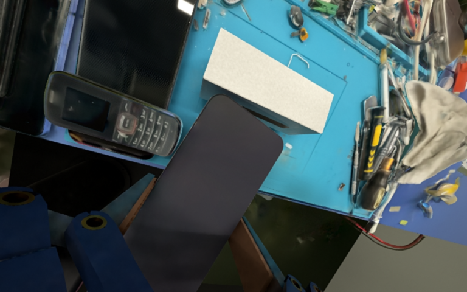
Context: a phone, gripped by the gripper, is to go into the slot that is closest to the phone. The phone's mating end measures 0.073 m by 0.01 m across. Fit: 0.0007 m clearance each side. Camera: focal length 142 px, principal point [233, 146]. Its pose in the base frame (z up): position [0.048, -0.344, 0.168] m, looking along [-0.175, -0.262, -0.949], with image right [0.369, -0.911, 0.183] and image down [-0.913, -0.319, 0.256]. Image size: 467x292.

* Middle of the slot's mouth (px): [254, 113]
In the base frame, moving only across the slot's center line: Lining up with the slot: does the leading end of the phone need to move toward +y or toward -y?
-y
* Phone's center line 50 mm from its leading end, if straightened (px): [234, 177]
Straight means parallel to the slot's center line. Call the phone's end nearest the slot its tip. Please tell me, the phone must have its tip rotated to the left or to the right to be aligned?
To the left.
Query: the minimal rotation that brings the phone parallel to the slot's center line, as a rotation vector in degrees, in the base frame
[3, 5, 12]
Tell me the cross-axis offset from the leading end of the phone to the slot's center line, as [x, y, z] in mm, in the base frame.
[-3.8, -4.2, -15.5]
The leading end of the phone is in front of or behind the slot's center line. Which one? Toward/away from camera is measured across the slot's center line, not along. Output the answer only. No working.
In front
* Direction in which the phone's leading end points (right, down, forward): [0.53, -0.85, 0.03]
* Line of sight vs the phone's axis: 75 degrees
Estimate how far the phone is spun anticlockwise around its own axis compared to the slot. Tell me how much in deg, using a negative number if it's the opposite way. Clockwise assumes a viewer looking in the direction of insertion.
-4
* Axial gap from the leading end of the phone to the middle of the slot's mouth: 8.2 mm
